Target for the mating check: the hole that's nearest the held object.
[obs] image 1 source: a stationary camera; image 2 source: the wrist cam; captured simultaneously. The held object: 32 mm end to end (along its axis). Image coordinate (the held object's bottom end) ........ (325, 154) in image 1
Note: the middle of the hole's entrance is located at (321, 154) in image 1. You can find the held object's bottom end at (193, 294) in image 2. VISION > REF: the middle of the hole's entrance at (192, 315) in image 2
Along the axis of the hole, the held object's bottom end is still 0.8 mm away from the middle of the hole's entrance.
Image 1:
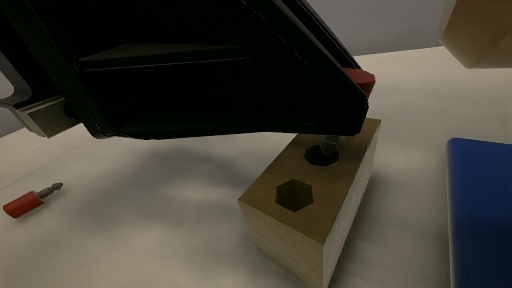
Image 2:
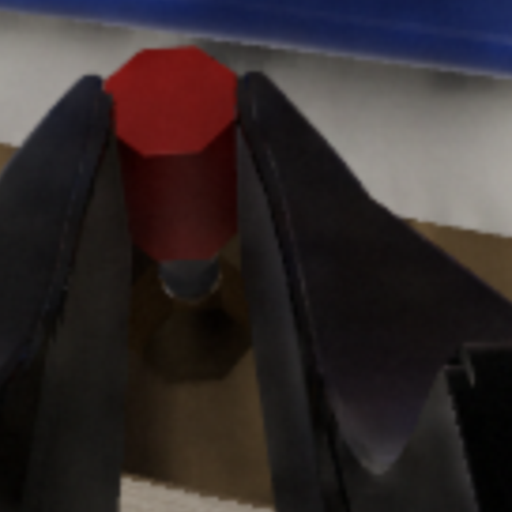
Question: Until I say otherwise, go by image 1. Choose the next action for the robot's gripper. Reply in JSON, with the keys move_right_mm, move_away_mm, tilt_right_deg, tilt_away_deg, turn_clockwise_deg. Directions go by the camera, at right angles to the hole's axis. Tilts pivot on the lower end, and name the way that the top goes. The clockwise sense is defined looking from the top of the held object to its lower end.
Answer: {"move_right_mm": -1.8, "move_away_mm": 0.4, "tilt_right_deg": -13, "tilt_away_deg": 2, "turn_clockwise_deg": 0}
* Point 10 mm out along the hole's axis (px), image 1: (320, 134)
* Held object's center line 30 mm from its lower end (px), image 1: (351, 79)
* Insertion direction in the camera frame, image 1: [0.20, 0.81, 0.56]
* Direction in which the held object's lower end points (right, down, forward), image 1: [-0.02, 0.77, 0.64]
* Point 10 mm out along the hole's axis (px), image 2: (186, 282)
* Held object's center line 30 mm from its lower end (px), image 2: (170, 108)
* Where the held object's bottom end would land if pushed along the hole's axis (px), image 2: (193, 297)
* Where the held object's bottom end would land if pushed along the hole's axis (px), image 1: (325, 155)
